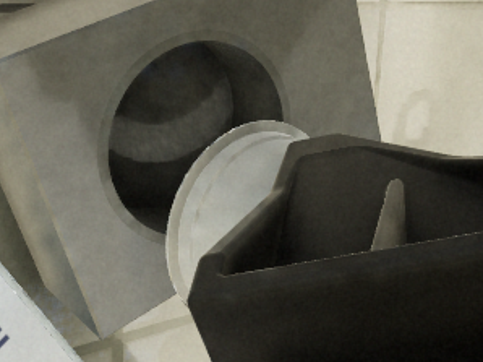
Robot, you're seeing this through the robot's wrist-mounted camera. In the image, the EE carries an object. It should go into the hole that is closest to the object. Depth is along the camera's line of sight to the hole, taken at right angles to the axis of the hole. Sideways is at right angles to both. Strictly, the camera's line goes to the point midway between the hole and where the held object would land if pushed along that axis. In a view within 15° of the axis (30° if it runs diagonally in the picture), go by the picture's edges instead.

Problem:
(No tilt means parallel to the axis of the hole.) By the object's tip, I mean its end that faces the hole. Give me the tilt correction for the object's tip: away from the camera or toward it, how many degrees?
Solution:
Away from the camera, 2.2°
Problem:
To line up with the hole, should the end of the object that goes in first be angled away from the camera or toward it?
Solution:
away
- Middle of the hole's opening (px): [202, 140]
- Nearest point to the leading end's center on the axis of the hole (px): [281, 175]
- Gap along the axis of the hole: 36.9 mm
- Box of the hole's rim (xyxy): [108, 41, 283, 236]
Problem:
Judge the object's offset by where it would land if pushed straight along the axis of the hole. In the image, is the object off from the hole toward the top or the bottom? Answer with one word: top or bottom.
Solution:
bottom
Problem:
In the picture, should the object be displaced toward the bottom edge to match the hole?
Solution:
No
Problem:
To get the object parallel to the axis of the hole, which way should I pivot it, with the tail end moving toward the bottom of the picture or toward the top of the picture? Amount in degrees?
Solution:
Down, 4.1 degrees
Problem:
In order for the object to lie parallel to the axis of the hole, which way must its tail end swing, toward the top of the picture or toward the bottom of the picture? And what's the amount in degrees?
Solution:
Down, 4.1 degrees
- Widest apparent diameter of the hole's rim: 202 px
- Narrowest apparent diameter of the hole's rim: 167 px
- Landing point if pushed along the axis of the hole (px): [179, 183]
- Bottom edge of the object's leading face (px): [213, 323]
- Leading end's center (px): [255, 224]
